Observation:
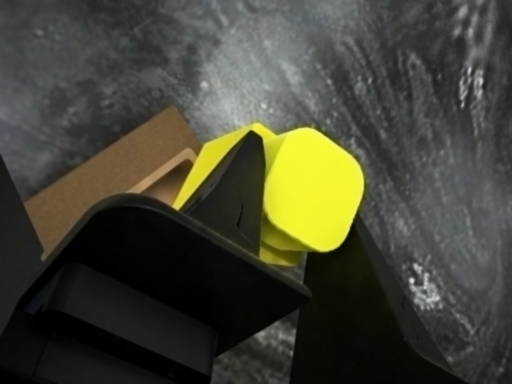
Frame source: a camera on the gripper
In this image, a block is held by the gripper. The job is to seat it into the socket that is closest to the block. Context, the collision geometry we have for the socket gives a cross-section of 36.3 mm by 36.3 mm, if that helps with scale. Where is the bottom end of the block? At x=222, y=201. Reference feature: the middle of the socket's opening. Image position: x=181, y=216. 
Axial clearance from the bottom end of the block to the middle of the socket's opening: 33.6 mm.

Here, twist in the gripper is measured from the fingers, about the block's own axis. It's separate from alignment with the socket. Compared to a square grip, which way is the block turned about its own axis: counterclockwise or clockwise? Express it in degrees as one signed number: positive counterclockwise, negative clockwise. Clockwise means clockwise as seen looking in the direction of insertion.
+1
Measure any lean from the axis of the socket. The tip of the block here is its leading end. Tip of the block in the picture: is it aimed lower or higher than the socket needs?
higher
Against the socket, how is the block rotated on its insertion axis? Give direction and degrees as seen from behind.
Anticlockwise 25°
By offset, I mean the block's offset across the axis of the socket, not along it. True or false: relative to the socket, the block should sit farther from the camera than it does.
False
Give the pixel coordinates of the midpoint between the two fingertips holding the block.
x=286, y=175
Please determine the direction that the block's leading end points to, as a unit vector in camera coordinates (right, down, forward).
[-0.48, 0.07, 0.87]
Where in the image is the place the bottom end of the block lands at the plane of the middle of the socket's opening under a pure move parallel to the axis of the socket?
x=189, y=211
